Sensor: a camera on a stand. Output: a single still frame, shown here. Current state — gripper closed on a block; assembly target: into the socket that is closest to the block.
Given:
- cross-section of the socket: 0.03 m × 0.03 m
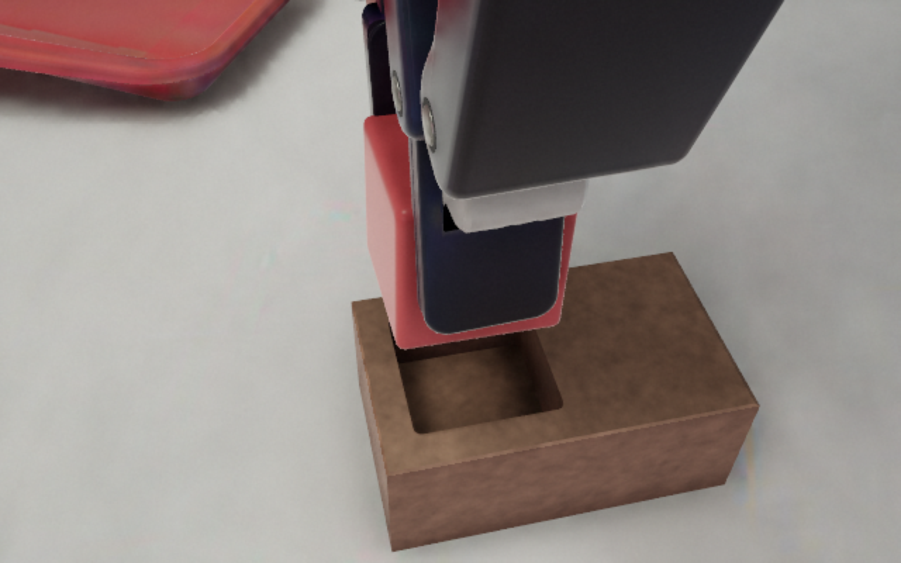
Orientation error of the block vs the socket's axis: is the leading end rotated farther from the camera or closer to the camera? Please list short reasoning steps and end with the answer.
Leading end at [459, 285]
10 mm back along its center line: [461, 243]
If it were straight, that would be at [460, 246]
The difference has a component of 3.6 px farther from the camera
At about 3.98 px/mm, that's 3.6 / 3.98 = 0.9 mm
Its upper end leans asin(0.9 / 10) = 5° that way, so its leading end points closer to the camera
Final answer: closer
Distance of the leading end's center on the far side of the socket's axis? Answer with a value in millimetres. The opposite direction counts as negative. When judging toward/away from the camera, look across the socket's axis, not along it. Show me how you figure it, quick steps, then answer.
Leading end at [459, 285], socket at [472, 361]
Gap along the axis ≈ 24.1 mm
Pushed straight in, it lands at [456, 367]
Its miss has a component of 6.8 px closer to the camera
Scale that way ≈ 3.89 px/mm
Offset = 6.8 / 3.89 = 1.7 mm
Final answer: -1.7
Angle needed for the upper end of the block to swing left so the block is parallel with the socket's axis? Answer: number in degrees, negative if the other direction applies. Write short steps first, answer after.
Leading end at [459, 285]
10 mm back along its center line: [461, 243]
If it were straight, that would be at [460, 246]
The difference has a component of 1.1 px right
At about 5.72 px/mm, that's 1.1 / 5.72 = 0.2 mm
Its upper end leans asin(0.2 / 10) = 1° that way, so its leading end points left
Final answer: 1
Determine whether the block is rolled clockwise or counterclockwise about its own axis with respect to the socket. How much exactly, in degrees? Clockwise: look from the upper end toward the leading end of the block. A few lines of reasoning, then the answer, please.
Across its leading end, its midline runs from [380, 297] to [534, 275]
Matched to the socket, that would run from [380, 295] to [535, 276]
So it's rolled about 2° counterclockwise
Final answer: counterclockwise, 2 deg
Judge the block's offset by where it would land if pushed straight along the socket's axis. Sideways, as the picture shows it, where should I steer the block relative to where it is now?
Further right
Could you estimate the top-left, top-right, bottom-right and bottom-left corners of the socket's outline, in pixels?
[387, 319], [523, 297], [565, 408], [414, 435]
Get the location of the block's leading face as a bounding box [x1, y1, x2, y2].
[365, 227, 561, 354]
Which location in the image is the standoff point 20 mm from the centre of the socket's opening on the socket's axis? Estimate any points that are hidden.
[476, 294]
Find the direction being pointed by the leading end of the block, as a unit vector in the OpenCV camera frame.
[-0.04, 0.75, 0.66]
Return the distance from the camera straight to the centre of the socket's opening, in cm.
18.3 cm
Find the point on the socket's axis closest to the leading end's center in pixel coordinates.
[477, 279]
